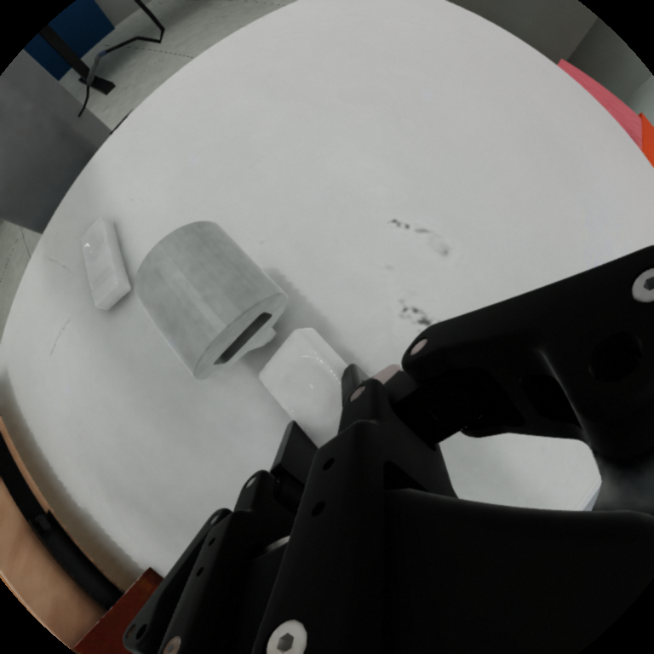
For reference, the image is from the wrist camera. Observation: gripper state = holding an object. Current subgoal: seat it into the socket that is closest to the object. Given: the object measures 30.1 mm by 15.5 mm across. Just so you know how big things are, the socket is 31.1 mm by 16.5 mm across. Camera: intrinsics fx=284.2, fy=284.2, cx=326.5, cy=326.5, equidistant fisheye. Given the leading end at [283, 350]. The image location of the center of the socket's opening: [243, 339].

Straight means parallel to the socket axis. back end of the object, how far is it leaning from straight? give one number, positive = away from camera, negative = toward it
-12°
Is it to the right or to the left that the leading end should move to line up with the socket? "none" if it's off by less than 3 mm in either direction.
left
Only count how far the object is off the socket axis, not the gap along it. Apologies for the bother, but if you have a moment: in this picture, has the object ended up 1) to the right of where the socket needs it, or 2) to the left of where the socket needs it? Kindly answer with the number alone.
1
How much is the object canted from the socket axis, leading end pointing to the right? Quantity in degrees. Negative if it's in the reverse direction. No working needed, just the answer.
3
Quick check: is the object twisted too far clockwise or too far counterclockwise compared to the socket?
counterclockwise
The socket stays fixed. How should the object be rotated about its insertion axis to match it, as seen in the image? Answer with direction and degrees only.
clockwise 19 degrees
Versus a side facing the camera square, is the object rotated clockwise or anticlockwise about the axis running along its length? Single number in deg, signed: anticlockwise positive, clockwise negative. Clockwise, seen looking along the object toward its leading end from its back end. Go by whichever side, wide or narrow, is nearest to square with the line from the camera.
29
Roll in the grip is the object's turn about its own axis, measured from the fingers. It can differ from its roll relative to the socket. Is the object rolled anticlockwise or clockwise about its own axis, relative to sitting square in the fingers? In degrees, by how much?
anticlockwise, 12 deg
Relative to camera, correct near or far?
Near
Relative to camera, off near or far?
Far
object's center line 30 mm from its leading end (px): [329, 403]
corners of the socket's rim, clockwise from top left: [263, 311], [273, 315], [226, 362], [211, 365]
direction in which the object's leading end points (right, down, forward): [-0.66, -0.70, 0.29]
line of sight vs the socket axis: 76 deg
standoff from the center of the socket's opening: 14 mm
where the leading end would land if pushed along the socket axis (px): [260, 326]
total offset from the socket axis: 10 mm
